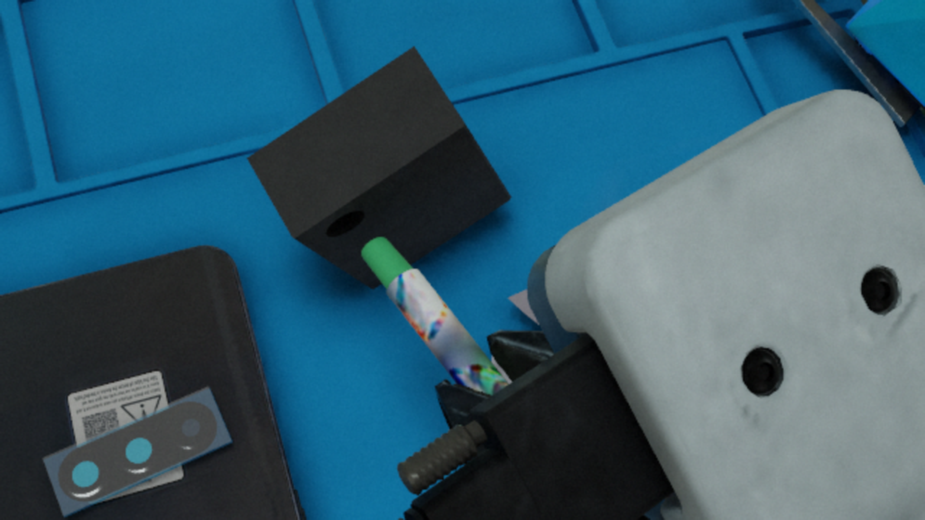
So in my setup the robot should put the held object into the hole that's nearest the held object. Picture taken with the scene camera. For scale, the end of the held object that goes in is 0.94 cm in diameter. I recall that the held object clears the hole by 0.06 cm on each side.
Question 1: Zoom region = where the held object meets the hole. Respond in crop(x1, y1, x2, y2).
crop(300, 160, 510, 370)
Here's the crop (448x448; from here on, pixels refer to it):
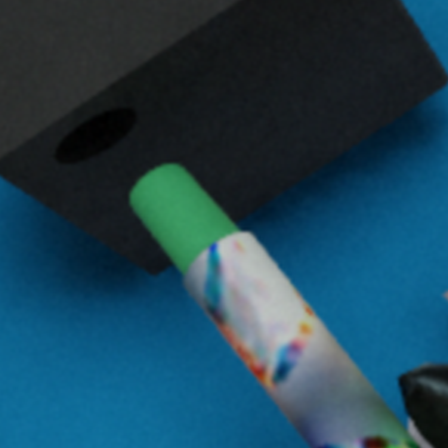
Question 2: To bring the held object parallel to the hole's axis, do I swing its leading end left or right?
right
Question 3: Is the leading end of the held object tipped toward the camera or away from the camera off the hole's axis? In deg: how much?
4° away
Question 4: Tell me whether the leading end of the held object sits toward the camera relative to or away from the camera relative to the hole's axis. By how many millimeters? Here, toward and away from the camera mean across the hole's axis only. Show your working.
Leading end at (153,182), hole at (96,136)
Gap along the axis ≈ 9.1 mm
Pushed straight in, it lands at (114,116)
Its miss has a component of 7.1 px toward the camera
Scale that way ≈ 3.34 px/mm
Offset = 7.1 / 3.34 = 2.1 mm
Answer: 2.1 mm toward
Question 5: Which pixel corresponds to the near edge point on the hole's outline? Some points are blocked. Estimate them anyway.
(86,120)
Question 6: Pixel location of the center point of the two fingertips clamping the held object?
(356,445)
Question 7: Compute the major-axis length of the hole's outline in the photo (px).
94
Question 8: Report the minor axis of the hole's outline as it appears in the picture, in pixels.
35
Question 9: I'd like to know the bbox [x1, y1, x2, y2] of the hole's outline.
[54, 107, 137, 163]
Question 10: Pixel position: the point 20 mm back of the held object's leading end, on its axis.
(256,315)
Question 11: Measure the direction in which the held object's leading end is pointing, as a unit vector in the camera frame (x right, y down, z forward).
[-0.59, -0.73, 0.36]
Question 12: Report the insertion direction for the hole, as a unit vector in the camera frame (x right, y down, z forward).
[-0.51, -0.81, 0.30]
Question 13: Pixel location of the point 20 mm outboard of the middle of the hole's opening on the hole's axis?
(181,280)
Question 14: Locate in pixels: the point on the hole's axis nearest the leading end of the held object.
(134,200)
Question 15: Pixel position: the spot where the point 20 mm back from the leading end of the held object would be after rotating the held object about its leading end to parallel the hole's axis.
(242,330)
